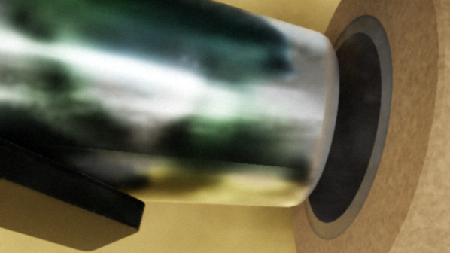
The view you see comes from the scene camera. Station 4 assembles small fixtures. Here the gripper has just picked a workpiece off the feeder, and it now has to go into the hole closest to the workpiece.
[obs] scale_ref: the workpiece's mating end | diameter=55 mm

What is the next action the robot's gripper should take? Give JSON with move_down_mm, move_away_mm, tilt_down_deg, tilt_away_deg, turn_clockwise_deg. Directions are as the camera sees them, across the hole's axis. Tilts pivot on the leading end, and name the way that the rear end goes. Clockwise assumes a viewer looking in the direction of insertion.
{"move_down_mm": 0.4, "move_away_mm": -0.3, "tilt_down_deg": -1, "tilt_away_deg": 0, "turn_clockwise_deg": 0}
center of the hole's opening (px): [334, 128]
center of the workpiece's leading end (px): [311, 123]
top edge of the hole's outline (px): [352, 34]
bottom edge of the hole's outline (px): [316, 218]
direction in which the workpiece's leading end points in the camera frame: [0.97, 0.15, 0.21]
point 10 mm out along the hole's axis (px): [303, 122]
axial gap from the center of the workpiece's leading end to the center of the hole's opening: 7.2 mm
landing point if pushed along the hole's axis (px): [334, 127]
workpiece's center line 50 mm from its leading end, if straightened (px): [137, 90]
